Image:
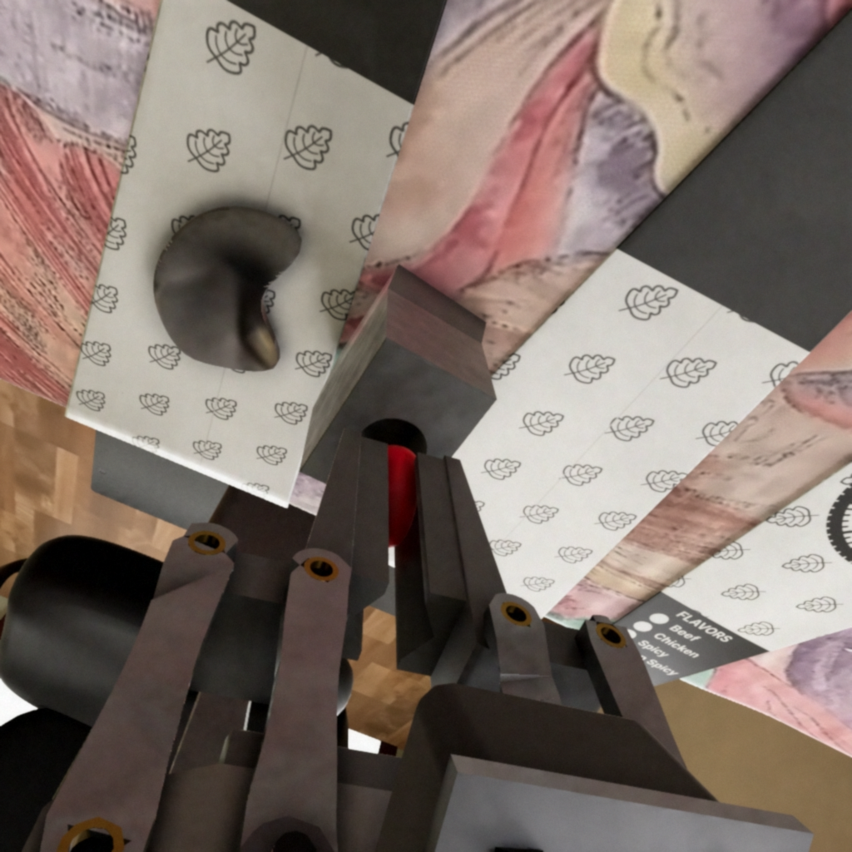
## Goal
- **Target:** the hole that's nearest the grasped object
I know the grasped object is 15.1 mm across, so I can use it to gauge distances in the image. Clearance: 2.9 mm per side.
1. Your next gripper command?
It's lined up and straight, so push it straight in.
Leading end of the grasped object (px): (392, 466)
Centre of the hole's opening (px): (391, 448)
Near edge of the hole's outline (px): (391, 418)
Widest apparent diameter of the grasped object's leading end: 54 px
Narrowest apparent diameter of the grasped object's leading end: 44 px
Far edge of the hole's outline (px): (391, 477)
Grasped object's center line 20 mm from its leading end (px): (391, 511)
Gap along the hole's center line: 10 mm
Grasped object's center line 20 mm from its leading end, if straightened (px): (392, 511)
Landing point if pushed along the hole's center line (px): (393, 447)
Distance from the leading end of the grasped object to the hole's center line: 1 mm
